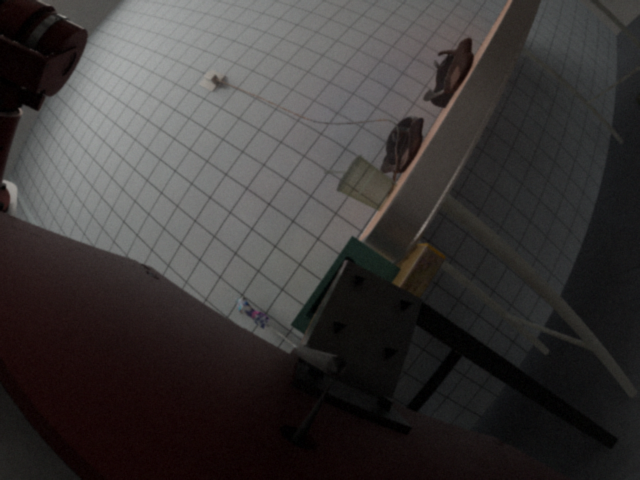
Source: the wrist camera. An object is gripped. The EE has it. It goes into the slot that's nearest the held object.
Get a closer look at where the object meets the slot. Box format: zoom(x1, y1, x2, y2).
zoom(260, 230, 390, 360)
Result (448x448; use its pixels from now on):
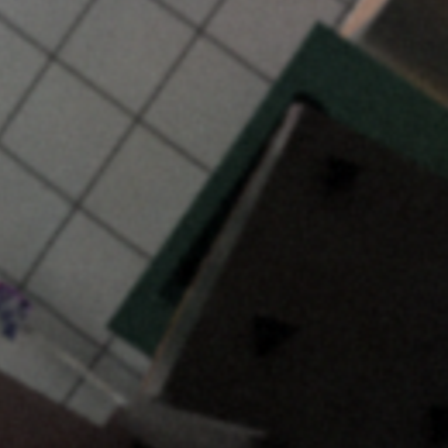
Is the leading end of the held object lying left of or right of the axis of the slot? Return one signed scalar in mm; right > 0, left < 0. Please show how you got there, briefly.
Leading end at [249, 219], slot at [243, 205]
Gap along the axis ≈ 29.7 mm
Pushed straight in, it lands at [253, 206]
Its miss has a component of 9.3 px right
Scale that way ≈ 3.14 px/mm
Offset = 9.3 / 3.14 = 3.0 mm
Answer: 3.0
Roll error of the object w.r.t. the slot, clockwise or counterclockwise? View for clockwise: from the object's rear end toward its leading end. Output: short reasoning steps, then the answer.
Across its leading end, its midline runs from [232, 210] to [266, 228]
Matched to the slot, that would run from [233, 208] to [265, 229]
So it's rolled about 6° counterclockwise
Answer: counterclockwise
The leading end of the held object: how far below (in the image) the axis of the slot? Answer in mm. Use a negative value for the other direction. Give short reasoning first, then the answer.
Leading end at [249, 219], slot at [243, 205]
Gap along the axis ≈ 29.7 mm
Pushed straight in, it lands at [253, 206]
Its miss has a component of 1.3 px down in the image
Scale that way ≈ 3.1 px/mm
Offset = 1.3 / 3.1 = 0.4 mm
Answer: 0.4
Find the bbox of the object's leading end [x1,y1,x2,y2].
[182, 113, 320, 316]
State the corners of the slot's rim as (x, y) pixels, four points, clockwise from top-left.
[300, 88], [333, 111], [188, 317], [156, 294]
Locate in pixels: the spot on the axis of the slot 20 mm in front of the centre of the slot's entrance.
[240, 213]
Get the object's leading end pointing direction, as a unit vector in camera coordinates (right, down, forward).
[0.15, -0.14, 0.98]
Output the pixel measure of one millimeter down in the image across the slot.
3.1
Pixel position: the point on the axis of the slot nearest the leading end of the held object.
[239, 217]
